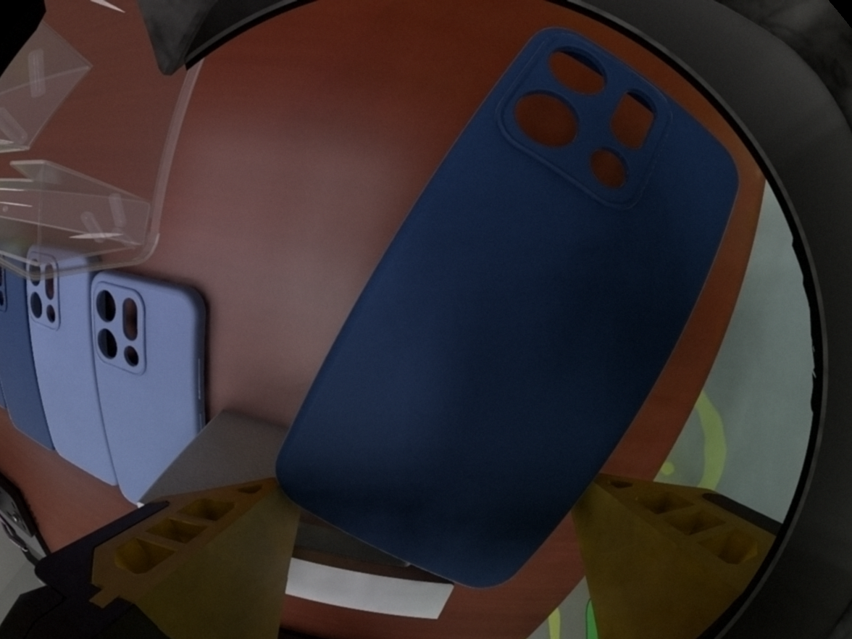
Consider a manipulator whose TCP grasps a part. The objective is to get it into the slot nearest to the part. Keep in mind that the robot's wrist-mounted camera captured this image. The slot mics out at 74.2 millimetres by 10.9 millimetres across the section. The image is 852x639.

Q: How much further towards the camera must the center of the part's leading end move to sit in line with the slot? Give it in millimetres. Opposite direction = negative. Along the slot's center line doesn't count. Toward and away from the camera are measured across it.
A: -12.6
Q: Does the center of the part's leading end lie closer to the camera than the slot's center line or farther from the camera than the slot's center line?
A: closer
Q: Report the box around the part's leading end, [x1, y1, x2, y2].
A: [279, 481, 478, 594]
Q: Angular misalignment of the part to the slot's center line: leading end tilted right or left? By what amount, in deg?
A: 19° left
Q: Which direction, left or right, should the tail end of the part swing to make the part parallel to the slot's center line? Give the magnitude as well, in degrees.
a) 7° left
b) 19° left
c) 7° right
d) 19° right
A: b
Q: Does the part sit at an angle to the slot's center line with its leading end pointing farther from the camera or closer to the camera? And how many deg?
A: 7° closer
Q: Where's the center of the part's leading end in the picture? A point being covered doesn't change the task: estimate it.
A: (384, 544)
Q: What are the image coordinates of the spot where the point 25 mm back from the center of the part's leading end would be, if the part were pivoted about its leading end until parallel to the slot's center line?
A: (400, 478)
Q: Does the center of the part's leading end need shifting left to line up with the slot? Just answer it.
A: yes
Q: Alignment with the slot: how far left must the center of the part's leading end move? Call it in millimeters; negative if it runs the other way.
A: +25.4
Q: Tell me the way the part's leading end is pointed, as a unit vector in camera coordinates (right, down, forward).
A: [-0.51, 0.85, 0.11]
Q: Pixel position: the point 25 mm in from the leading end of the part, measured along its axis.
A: (430, 479)
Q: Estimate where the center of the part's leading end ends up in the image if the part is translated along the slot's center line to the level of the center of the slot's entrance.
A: (376, 575)
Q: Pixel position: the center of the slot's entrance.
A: (300, 534)
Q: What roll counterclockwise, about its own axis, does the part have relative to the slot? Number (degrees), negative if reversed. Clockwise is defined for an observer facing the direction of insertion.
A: -6
